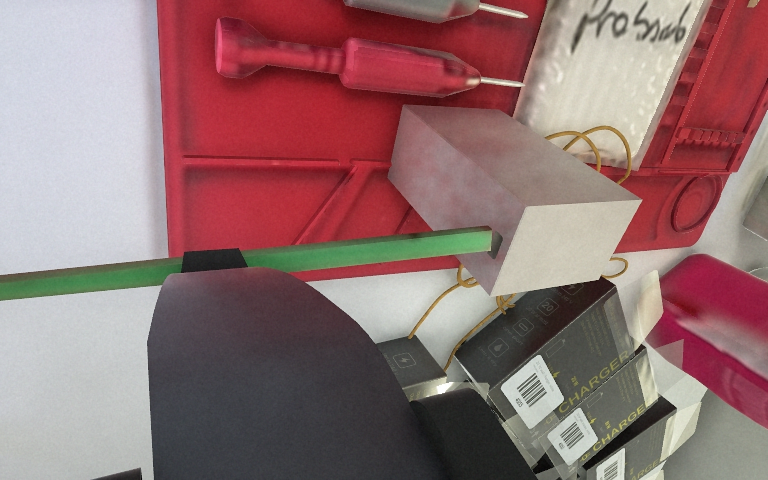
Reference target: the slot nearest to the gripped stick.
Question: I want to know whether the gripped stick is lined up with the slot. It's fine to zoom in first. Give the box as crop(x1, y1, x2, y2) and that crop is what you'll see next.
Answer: crop(390, 170, 550, 330)
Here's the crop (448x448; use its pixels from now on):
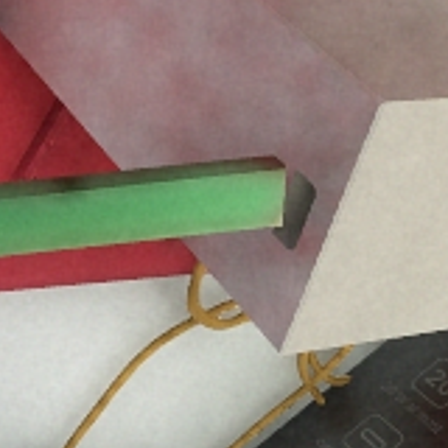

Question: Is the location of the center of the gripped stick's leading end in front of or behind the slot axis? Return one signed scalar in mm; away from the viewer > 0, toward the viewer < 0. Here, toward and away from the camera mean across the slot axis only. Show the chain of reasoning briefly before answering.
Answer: Leading end at (285,194), slot at (294,211)
Gap along the axis ≈ 5.3 mm
Pushed straight in, it lands at (327,190)
Its miss has a component of 35.1 px toward the viewer
Scale that way ≈ 6.47 px/mm
Offset = 35.1 / 6.47 = 5.4 mm
=> -5.4

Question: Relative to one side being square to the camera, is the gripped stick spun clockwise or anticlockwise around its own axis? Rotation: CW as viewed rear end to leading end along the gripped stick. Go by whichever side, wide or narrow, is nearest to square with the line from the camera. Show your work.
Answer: Across its leading end, its midline runs from (277,221) to (293,167)
Square to the camera, that would run from (288,225) to (281,163)
So it's rolled about 33° clockwise
=> Clockwise
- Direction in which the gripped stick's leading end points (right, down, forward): [0.90, -0.08, 0.43]
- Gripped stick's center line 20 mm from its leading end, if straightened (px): (109,211)
